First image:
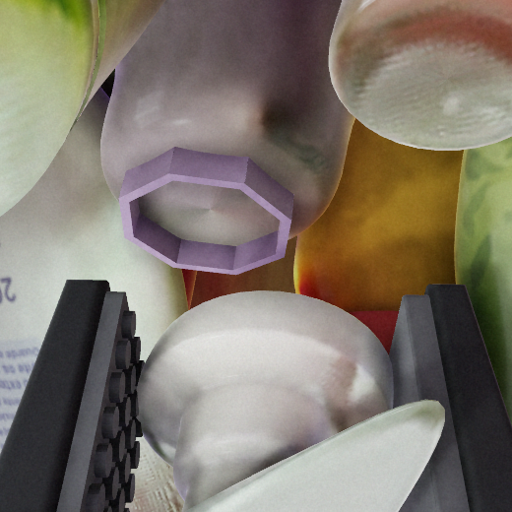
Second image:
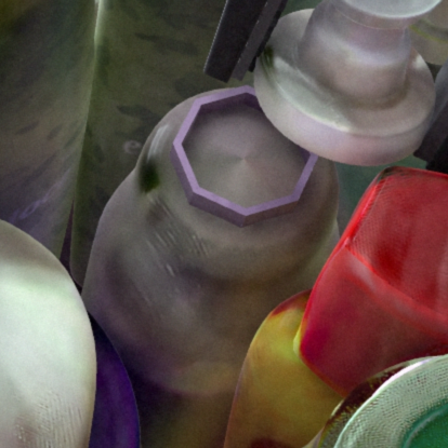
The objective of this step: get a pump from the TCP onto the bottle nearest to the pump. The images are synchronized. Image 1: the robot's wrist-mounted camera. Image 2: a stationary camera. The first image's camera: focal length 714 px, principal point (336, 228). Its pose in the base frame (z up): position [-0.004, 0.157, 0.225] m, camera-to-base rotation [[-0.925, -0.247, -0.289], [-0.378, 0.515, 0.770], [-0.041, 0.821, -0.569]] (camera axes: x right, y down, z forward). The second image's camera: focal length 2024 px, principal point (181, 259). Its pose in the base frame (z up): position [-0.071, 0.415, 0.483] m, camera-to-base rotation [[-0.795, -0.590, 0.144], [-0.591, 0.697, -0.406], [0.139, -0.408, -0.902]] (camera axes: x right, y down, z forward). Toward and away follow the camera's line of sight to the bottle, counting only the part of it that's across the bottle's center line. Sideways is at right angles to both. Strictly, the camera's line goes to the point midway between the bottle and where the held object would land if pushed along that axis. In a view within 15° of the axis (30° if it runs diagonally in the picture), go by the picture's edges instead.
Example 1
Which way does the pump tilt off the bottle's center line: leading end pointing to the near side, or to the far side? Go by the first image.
Far side

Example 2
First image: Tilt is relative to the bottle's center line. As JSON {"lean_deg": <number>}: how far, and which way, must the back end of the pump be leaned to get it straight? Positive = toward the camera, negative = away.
{"lean_deg": -20}

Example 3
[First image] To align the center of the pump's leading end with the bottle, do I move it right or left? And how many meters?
0.0120 m left

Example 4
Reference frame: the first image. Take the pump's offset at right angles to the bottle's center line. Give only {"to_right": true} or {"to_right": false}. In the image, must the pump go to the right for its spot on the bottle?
{"to_right": false}

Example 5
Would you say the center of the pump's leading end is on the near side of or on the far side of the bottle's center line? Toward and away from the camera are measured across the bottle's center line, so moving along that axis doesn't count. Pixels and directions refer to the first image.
Near side

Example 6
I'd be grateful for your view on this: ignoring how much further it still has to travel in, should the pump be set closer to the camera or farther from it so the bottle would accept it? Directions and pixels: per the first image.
farther

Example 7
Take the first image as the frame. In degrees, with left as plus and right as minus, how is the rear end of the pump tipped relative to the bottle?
+2°

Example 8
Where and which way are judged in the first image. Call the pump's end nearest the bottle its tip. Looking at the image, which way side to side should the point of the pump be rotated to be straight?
Left

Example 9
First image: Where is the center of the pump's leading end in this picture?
(273, 377)

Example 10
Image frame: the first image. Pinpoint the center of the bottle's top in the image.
(205, 228)

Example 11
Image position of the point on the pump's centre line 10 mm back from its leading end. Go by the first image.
(266, 441)

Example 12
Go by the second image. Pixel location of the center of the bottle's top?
(246, 148)

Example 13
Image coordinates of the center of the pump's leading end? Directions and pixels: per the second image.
(339, 103)

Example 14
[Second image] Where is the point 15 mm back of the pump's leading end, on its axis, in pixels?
(367, 36)

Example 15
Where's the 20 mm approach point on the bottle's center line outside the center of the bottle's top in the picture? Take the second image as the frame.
(265, 95)

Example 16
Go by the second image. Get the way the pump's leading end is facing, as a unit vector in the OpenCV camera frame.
[-0.25, 0.67, 0.70]

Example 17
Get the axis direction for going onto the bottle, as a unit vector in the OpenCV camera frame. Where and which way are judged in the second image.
[-0.14, 0.41, 0.90]

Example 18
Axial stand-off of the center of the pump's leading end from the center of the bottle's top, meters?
0.0233 m

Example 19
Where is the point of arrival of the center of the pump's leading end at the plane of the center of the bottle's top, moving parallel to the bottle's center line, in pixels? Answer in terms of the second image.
(312, 164)

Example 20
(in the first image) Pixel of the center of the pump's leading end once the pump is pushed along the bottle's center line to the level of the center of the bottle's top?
(287, 229)
